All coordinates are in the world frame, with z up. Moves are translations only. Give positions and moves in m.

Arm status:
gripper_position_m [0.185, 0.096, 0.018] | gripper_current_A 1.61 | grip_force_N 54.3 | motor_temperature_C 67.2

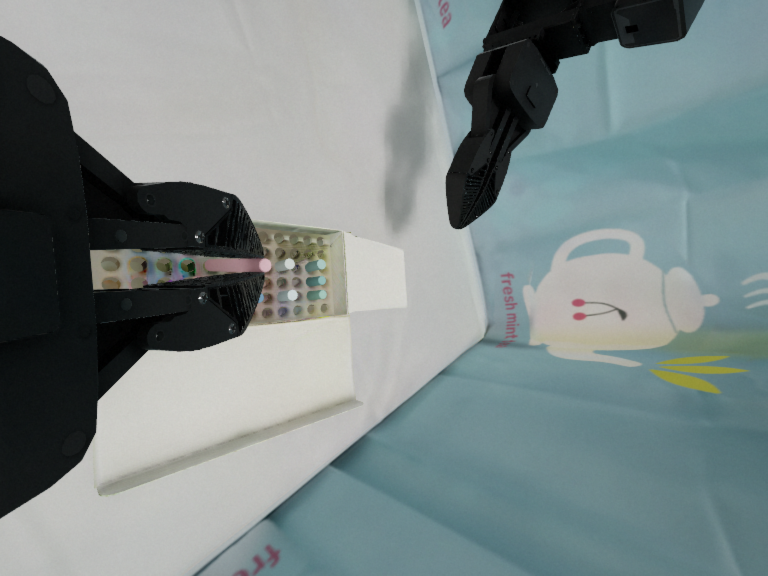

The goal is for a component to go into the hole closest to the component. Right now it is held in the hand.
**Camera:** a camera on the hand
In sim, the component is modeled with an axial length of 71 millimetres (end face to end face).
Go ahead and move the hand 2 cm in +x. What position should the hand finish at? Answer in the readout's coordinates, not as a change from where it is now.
[0.205, 0.096, 0.018]
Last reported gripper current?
1.61 A
